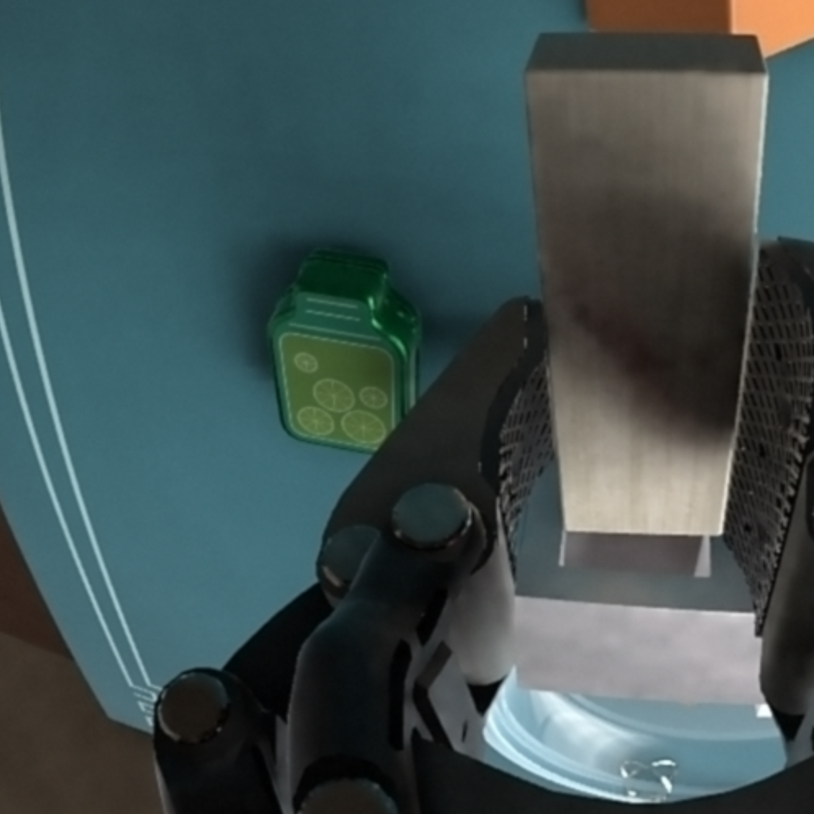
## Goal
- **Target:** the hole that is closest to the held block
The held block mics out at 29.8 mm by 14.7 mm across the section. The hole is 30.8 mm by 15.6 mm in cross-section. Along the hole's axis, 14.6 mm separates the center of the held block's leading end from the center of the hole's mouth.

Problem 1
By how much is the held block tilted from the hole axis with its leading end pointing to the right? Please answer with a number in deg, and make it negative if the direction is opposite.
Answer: +5

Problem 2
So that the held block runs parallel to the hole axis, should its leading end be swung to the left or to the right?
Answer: Left

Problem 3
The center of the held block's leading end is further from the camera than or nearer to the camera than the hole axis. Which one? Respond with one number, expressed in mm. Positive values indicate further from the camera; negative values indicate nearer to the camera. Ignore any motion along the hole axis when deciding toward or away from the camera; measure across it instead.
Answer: -1.6

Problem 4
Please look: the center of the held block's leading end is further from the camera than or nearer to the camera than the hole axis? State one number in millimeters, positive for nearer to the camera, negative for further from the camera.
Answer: +1.6

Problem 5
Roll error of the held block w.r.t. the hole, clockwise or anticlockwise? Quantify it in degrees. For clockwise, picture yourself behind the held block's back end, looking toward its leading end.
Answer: 0°
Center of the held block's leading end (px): (643, 504)
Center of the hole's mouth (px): (636, 541)
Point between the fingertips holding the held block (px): (645, 315)
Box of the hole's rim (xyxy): [559, 505, 710, 577]
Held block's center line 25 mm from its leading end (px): (645, 414)
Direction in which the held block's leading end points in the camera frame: [0.03, 0.76, 0.64]
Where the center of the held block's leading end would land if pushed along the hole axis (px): (637, 547)
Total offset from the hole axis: 1.7 mm
